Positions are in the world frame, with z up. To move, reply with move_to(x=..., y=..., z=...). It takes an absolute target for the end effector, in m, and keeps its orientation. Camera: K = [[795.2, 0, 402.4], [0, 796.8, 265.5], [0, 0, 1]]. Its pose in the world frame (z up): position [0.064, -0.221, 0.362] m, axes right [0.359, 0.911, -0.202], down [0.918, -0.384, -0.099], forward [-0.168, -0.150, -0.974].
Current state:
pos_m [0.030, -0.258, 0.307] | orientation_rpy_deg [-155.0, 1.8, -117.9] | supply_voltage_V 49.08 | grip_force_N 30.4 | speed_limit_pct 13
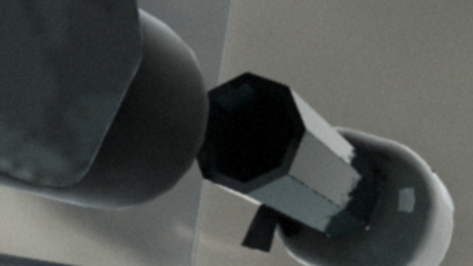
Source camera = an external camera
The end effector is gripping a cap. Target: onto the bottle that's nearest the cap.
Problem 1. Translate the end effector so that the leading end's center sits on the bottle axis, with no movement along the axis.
move_to(x=0.030, y=-0.252, z=0.307)
